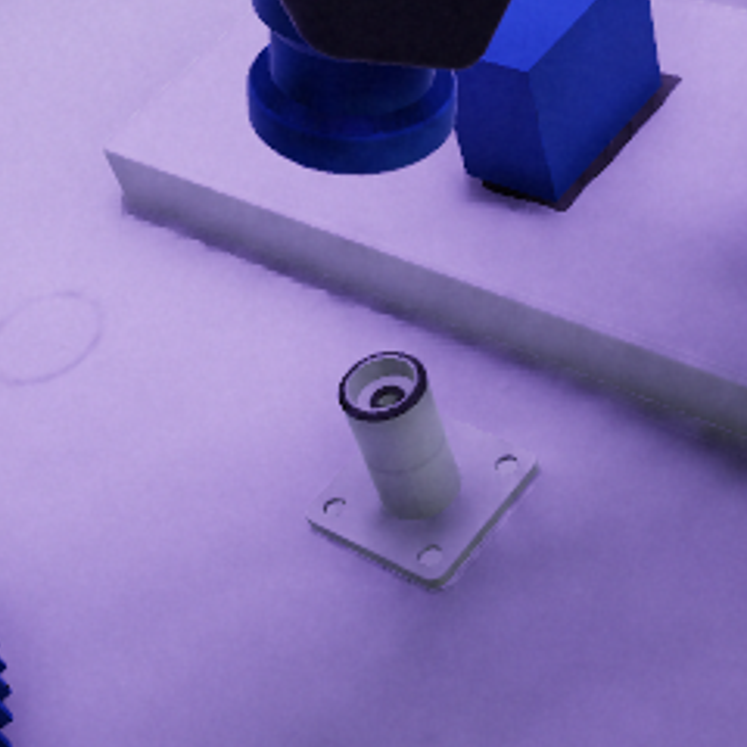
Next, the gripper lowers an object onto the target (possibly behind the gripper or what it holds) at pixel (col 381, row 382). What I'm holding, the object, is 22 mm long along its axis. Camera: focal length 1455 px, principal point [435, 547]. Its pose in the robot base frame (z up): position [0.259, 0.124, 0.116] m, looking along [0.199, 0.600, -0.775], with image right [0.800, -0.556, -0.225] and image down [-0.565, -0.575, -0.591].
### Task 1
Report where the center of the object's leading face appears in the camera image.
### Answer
[352, 117]
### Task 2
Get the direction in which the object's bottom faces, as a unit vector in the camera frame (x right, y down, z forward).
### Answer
[-0.05, 0.65, 0.76]
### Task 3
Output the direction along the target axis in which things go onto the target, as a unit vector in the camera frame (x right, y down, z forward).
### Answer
[0.22, 0.59, 0.77]
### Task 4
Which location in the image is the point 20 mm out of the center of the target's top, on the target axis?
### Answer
[317, 213]
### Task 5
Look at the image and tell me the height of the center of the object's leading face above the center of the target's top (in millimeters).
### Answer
31.2 mm
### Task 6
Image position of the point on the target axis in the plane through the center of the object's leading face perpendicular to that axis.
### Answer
[274, 96]
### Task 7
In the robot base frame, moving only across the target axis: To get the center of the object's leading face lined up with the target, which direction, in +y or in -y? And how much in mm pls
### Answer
+y, 7.1 mm
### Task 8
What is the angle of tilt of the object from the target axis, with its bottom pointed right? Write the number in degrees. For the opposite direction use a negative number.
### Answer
-16.2
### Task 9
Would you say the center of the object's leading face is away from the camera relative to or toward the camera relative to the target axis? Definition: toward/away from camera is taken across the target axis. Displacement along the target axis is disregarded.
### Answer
Toward
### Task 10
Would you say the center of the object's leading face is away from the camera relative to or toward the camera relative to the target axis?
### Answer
Toward
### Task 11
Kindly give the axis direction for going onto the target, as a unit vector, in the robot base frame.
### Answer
[0.00, 0.00, -1.00]
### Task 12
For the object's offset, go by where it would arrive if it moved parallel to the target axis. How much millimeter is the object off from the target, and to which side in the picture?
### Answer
4.8 mm to the right
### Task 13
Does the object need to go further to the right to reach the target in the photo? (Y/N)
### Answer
N
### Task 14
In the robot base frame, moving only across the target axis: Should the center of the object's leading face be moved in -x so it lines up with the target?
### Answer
Yes
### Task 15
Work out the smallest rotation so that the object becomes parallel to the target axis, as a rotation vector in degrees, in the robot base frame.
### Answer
[-7, -15, 0]
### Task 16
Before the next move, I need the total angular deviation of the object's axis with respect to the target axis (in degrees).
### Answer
16.2°
